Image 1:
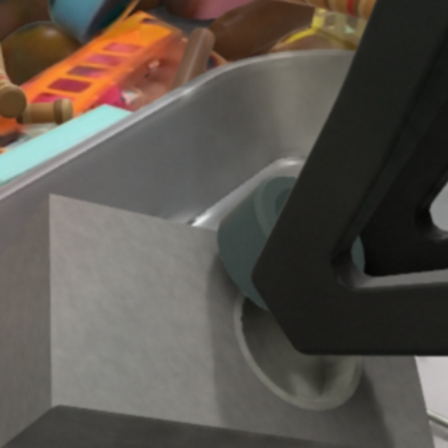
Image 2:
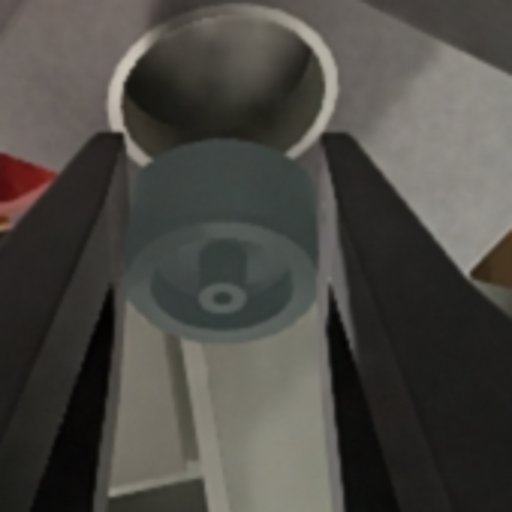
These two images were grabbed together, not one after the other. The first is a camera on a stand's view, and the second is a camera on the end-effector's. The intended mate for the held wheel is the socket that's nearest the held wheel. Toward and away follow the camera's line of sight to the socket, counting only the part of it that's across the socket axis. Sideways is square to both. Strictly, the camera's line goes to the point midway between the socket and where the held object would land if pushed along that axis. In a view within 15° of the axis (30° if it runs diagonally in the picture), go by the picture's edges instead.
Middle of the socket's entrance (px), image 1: (299, 336)
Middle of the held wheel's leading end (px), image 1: (268, 265)
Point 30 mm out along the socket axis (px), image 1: (437, 253)
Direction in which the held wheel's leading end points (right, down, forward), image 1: [-0.45, 0.54, 0.72]
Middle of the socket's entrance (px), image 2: (224, 99)
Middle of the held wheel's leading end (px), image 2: (223, 202)
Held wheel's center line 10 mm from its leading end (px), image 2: (222, 277)
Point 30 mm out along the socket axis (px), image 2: (272, 330)
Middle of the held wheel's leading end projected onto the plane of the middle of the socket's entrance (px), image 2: (220, 184)
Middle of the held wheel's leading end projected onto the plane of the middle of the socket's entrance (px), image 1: (258, 272)

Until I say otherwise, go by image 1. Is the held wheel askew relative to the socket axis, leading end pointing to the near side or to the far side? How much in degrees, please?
Near side, 8°

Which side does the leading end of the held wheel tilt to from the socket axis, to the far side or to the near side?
Near side

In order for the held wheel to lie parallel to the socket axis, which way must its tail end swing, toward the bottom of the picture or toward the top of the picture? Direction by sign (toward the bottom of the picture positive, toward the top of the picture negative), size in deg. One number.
3

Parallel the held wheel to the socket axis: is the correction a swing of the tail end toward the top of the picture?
No

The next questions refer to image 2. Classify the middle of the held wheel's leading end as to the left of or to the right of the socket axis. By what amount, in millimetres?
Left, 2 mm

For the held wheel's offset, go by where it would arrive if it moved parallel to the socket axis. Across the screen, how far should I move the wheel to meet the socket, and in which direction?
2 mm to the right
